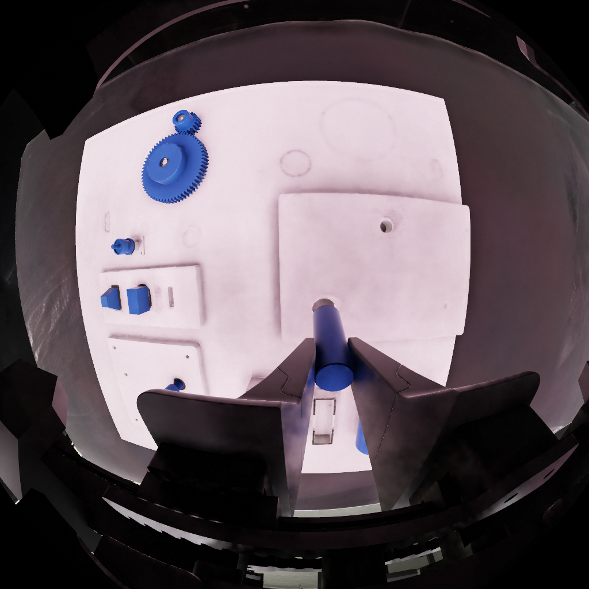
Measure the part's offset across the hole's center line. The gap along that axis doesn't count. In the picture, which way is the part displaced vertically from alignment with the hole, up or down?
Up

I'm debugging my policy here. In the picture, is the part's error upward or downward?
Upward

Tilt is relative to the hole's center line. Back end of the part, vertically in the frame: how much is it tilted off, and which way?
14°, down

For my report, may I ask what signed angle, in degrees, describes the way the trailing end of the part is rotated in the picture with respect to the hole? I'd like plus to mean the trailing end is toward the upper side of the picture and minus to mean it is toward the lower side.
-14°
